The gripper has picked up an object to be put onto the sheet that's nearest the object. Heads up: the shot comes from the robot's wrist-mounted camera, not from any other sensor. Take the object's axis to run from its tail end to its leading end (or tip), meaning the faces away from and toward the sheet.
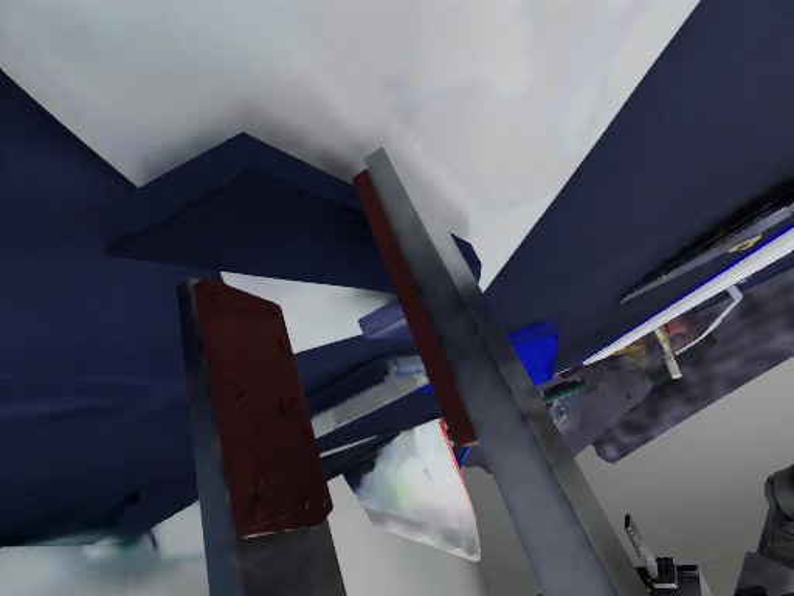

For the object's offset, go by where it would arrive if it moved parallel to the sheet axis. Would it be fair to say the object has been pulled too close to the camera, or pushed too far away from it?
pushed

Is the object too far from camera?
Yes

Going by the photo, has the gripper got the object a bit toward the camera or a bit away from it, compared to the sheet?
A bit away from the camera, 8 mm.

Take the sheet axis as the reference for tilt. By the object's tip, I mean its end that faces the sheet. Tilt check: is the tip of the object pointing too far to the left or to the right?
left

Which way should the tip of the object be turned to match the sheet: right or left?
Right

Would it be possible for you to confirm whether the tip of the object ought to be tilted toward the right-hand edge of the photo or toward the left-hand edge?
It ought to be tilted toward the right-hand edge.
